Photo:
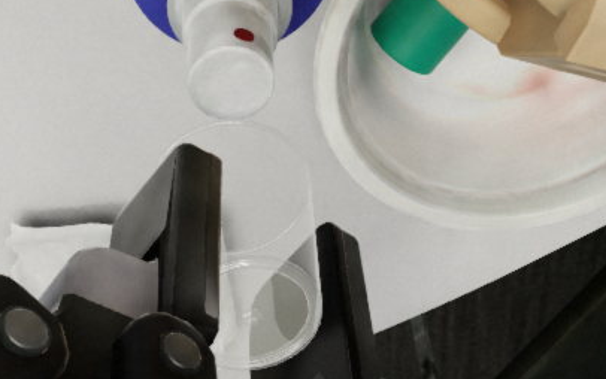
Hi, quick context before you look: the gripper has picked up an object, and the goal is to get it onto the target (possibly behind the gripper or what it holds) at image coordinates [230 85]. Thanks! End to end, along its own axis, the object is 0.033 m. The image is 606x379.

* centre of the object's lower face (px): (230, 189)
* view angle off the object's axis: 34°
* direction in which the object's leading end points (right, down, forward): [-0.10, -0.58, 0.81]
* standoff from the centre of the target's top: 34.9 mm
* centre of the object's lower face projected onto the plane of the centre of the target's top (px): (228, 76)
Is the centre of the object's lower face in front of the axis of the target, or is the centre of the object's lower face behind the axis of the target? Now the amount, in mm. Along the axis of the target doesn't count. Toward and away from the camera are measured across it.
in front, 2.0 mm
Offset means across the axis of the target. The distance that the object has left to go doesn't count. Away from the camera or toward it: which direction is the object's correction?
Away from the camera.
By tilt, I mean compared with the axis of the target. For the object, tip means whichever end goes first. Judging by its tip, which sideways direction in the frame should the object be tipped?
Right
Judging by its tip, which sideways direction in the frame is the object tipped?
Left
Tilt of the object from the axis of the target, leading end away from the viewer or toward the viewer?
away
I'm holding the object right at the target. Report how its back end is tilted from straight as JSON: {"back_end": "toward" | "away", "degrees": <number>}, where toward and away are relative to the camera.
{"back_end": "toward", "degrees": 6}
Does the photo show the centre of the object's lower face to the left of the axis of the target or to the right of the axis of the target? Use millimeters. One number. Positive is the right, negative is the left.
-0.5
